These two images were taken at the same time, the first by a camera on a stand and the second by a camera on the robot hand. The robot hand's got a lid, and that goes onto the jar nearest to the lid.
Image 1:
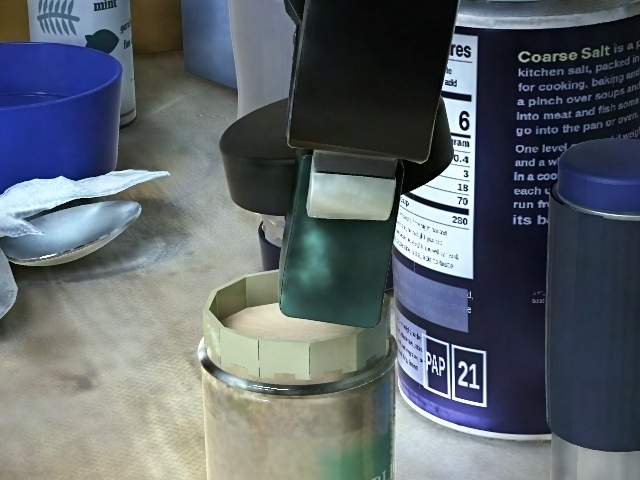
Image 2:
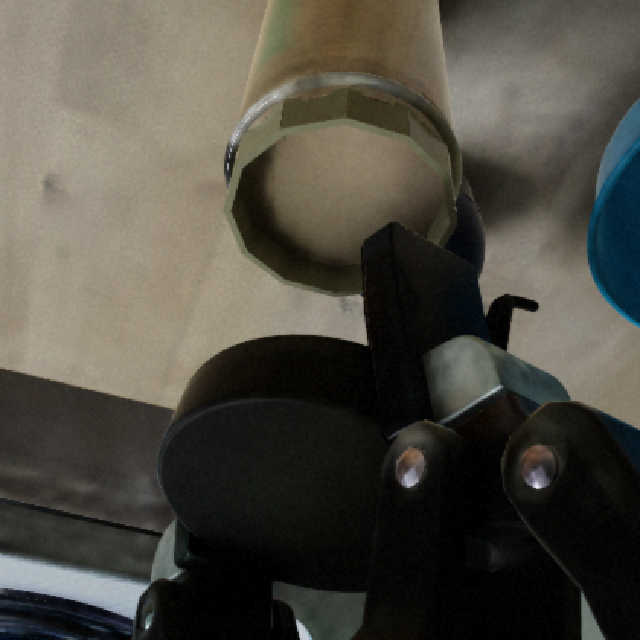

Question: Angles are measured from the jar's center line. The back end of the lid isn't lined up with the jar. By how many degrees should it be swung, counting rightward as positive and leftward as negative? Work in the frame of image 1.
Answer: +10.3°

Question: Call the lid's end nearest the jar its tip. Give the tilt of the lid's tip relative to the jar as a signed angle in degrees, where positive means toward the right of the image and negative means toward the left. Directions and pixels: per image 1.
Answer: +10.3°

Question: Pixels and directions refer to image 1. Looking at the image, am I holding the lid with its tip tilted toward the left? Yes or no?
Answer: No

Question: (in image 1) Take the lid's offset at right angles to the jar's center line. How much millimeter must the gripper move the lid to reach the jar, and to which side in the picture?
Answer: 11 mm to the left

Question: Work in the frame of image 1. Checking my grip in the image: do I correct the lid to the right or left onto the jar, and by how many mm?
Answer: Left, 11 mm

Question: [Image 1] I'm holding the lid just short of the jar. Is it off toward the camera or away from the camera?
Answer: It's off toward the camera.

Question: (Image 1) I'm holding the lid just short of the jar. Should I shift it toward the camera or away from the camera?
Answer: I should shift it away from the camera.
